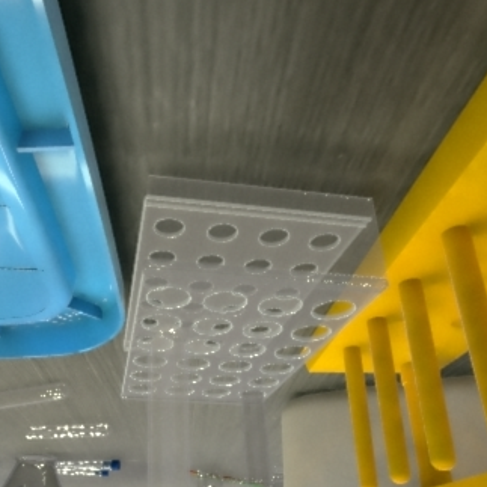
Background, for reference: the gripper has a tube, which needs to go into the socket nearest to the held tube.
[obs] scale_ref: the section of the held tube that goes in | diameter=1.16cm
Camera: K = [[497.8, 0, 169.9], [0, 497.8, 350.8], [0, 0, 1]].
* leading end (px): (167, 323)
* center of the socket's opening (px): (168, 298)
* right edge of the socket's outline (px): (190, 298)
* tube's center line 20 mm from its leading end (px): (168, 390)
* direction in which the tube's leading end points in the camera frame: [-0.01, -0.98, 0.18]
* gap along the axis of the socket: 12.1 mm
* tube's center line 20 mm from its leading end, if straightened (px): (167, 387)
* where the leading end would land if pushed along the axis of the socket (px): (168, 288)
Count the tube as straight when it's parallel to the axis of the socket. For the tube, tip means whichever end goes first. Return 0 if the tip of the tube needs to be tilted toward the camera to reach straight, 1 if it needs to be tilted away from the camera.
1
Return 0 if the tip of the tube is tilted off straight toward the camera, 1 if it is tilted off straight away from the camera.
0
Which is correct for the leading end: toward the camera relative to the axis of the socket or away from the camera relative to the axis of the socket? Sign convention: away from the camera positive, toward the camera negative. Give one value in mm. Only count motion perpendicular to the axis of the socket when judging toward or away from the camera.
-6.5
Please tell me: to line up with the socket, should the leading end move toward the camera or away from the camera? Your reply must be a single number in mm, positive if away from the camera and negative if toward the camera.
6.5
